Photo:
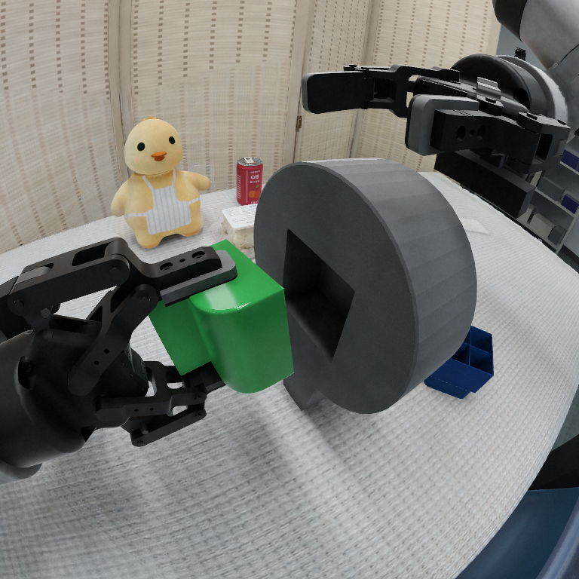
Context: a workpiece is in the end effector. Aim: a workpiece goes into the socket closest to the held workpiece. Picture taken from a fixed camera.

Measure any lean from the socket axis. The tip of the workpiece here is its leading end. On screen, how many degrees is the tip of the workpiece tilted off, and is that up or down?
6°, up

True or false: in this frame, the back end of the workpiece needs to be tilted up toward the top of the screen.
True
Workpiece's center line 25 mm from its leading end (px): (220, 324)
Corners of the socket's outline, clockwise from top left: (287, 227), (355, 291), (331, 363), (280, 301)
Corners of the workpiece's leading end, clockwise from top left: (225, 238), (283, 287), (294, 373), (243, 316)

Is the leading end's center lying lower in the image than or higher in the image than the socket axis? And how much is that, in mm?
6.1 mm higher

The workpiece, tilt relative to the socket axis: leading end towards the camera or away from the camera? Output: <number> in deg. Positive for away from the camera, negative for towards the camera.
-2

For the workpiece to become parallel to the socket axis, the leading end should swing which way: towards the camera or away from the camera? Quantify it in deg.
2° away
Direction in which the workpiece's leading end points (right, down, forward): [0.82, -0.40, 0.41]
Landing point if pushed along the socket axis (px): (307, 288)
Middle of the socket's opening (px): (310, 297)
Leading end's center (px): (258, 305)

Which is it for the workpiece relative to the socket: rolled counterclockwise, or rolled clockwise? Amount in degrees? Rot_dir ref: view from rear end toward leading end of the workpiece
9° counterclockwise
